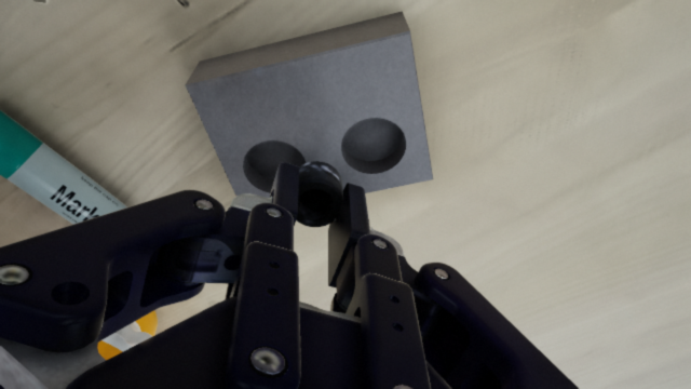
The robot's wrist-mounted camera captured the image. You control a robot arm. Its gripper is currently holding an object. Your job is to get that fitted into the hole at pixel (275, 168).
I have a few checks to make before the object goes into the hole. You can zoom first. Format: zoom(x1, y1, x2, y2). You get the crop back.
zoom(180, 60, 430, 310)
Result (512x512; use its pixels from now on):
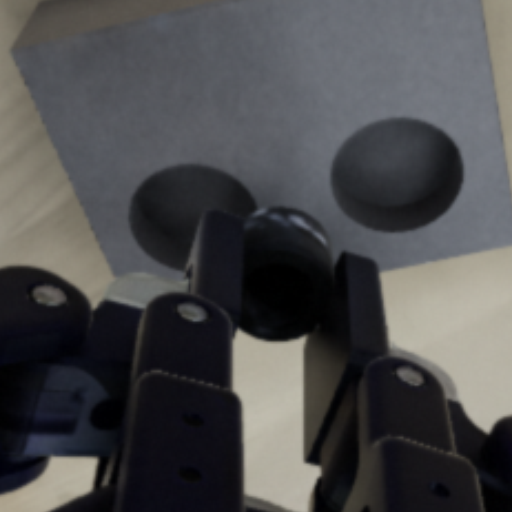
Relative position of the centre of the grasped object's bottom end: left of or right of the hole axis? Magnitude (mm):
right, 17 mm
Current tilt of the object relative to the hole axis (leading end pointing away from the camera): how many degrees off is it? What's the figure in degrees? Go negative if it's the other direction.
+9
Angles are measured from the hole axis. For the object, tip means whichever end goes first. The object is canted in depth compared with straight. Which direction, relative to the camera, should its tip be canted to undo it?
Toward the camera
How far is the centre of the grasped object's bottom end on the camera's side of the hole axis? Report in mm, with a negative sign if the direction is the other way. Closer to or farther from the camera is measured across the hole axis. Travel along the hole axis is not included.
+3
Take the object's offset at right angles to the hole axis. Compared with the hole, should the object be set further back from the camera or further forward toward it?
Further back
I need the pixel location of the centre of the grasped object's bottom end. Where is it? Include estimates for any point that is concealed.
(279, 255)
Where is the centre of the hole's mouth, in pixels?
(194, 220)
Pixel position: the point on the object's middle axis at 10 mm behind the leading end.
(278, 279)
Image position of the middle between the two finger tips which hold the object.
(277, 279)
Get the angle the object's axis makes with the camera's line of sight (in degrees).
25°
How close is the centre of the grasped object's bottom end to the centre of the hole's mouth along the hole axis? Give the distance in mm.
13 mm
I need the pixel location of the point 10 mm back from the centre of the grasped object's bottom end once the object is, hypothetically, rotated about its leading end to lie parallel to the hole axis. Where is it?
(277, 287)
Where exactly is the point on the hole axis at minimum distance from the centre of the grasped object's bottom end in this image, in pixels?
(187, 258)
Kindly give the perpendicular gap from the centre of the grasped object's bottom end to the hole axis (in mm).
17 mm
